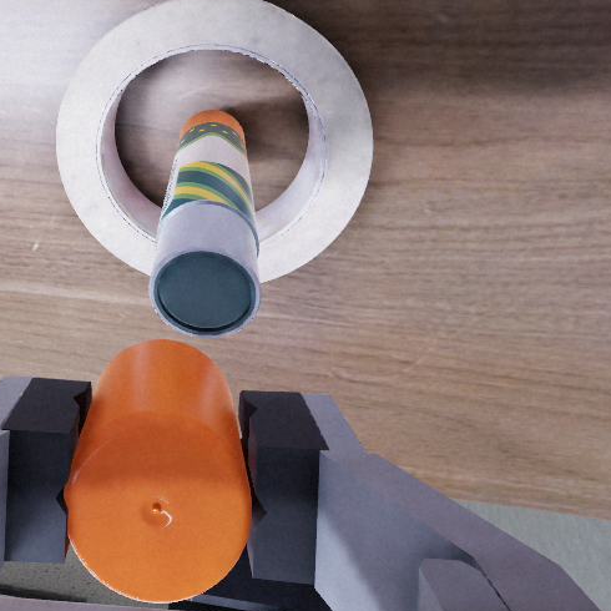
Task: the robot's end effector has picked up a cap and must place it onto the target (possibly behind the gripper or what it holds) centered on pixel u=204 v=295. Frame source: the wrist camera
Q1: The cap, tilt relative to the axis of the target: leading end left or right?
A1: Left
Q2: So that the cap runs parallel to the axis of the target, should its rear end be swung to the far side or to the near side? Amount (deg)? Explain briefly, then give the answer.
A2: If it were straight, the cap would be seen about 51° from end-on
It's seen about 30° from end-on
Its rear end leans 51 - 30 = 21° to the near side, so its leading end points to the far side
Answer: 21° to the far side
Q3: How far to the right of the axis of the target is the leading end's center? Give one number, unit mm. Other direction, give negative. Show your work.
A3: Leading end at (162, 408), target at (204, 295)
Gap along the axis ≈ 18.8 mm
Pushed straight on, it lands at (172, 335)
Its miss has a component of 28.0 px left
Scale that way ≈ 4.53 px/mm
Offset = 28.0 / 4.53 = 6.2 mm
Answer: -6.2
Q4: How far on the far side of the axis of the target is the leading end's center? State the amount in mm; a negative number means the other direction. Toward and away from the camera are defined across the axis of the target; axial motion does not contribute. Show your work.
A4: Leading end at (162, 408), target at (204, 295)
Gap along the axis ≈ 18.8 mm
Pushed straight on, it lands at (172, 335)
Its miss has a component of 44.2 px to the far side
Scale that way ≈ 3.62 px/mm
Offset = 44.2 / 3.62 = 12.2 mm
Answer: 12.2
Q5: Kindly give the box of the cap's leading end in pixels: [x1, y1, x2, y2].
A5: [93, 338, 232, 479]
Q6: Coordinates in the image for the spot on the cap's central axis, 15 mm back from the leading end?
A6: (159, 464)
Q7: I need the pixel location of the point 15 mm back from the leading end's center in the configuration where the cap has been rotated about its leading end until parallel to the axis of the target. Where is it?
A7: (151, 492)
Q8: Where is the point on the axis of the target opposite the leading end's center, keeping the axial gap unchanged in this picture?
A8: (200, 364)
